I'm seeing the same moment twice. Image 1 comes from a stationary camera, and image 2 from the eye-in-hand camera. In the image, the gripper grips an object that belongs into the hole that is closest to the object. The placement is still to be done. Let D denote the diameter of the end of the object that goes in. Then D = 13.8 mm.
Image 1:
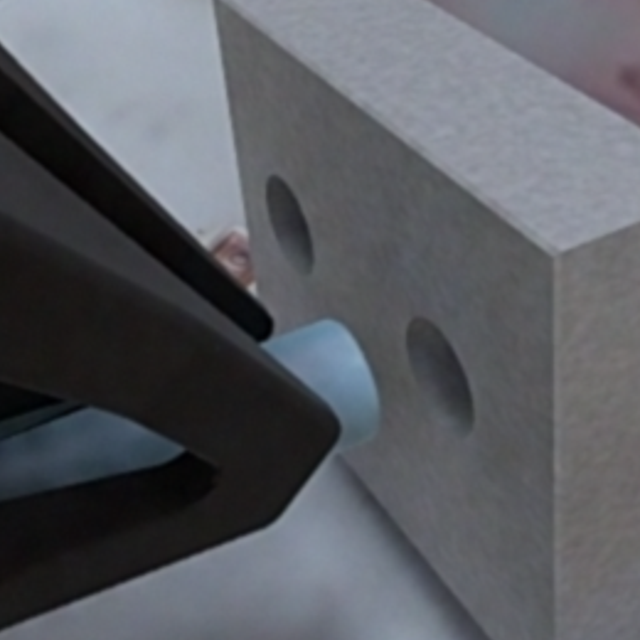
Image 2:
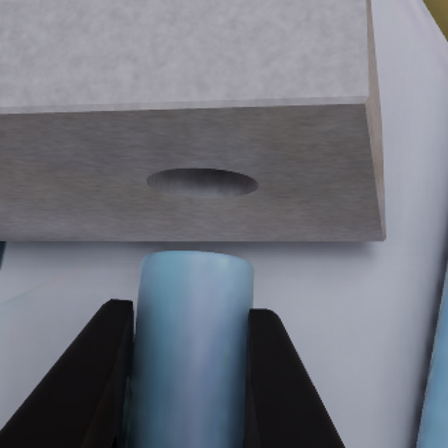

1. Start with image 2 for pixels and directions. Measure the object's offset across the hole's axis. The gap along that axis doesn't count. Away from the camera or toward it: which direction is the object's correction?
Away from the camera.

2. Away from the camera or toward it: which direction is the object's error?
Toward the camera.

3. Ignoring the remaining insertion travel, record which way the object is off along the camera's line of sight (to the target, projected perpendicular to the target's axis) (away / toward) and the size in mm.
Toward, 6.0 mm
